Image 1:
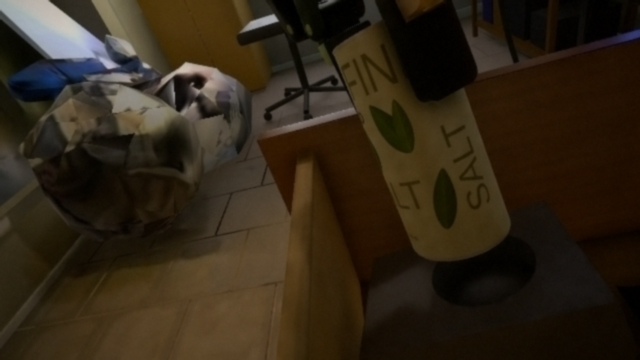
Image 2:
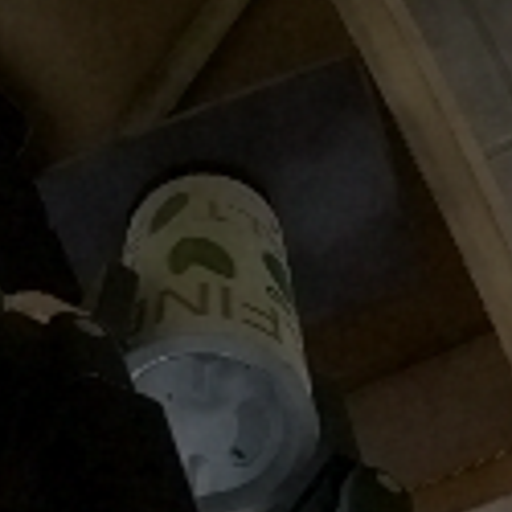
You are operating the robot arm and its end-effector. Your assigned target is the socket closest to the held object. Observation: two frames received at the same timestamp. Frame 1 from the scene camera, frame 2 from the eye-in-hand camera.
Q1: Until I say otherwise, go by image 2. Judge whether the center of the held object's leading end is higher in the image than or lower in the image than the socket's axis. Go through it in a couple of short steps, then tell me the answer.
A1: Leading end at (204, 245), socket at (202, 239)
Gap along the axis ≈ 20.2 mm
Pushed straight in, it lands at (201, 229)
Its miss has a component of 9.9 px toward the top of the picture
Scale that way ≈ 3.44 px/mm
Offset = 9.9 / 3.44 = 2.9 mm
=> higher
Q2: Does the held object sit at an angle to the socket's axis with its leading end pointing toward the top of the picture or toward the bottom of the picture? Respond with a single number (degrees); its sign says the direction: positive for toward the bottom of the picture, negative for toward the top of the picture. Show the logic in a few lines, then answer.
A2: Leading end at (204, 245)
50 mm back along its center line: (203, 330)
If it were straight, that would be at (215, 298)
The difference has a component of 32.9 px toward the bottom of the picture
At about 4.54 px/mm, that's 32.9 / 4.54 = 7.2 mm
Its rear end leans asin(7.2 / 50) = 8° that way, so its leading end points toward the top of the picture
=> -8
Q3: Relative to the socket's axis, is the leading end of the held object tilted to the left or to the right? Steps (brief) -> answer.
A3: Leading end at (204, 245)
50 mm back along its center line: (203, 330)
If it were straight, that would be at (215, 298)
The difference has a component of 11.3 px to the left
At about 4.75 px/mm, that's 11.3 / 4.75 = 2.4 mm
Its rear end leans asin(2.4 / 50) = 3° that way, so its leading end points to the right
=> right
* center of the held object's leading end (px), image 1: (460, 236)
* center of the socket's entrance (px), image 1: (479, 267)
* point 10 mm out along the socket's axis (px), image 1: (470, 250)
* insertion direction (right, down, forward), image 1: [0.52, 0.81, 0.26]
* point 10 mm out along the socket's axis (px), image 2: (204, 247)
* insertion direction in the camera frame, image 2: [-0.01, -0.35, 0.94]
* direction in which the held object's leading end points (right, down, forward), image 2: [0.03, -0.48, 0.88]
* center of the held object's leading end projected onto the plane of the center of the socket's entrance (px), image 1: (479, 271)
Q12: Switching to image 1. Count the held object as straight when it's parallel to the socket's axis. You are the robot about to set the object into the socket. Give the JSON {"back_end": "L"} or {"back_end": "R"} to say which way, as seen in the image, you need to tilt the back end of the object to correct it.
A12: {"back_end": "L"}
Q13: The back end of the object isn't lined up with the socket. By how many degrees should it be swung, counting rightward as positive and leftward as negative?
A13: -6°
